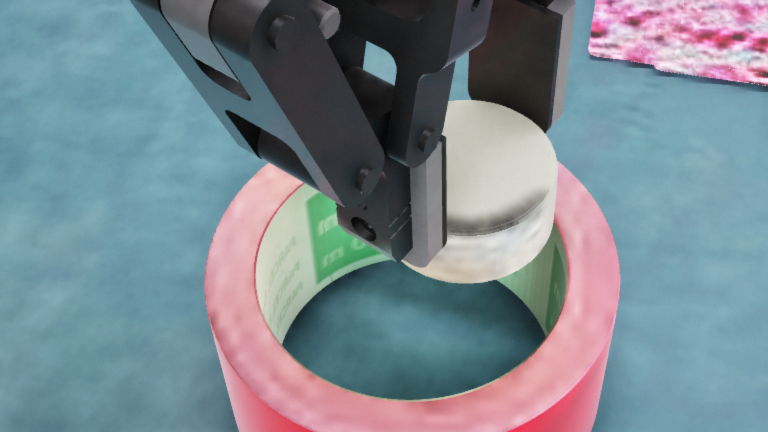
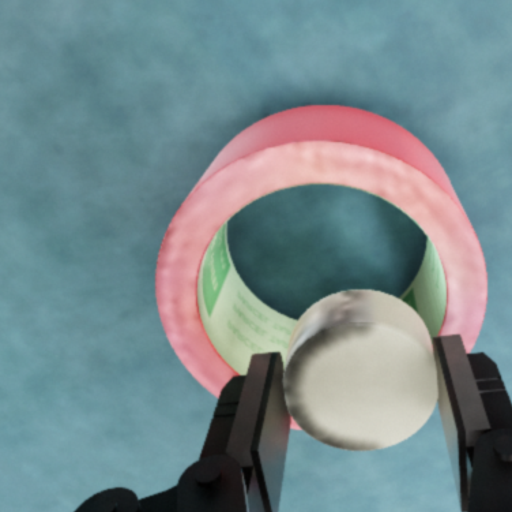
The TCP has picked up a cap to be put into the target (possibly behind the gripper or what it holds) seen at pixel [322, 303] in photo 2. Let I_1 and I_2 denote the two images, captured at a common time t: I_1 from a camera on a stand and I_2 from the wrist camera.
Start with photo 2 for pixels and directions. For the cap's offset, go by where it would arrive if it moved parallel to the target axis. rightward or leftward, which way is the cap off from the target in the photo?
rightward
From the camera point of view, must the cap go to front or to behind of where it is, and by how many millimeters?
To front, 7 mm
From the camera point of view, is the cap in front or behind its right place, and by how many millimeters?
Behind, 7 mm
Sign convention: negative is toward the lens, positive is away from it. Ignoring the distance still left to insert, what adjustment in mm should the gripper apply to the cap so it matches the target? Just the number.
-7
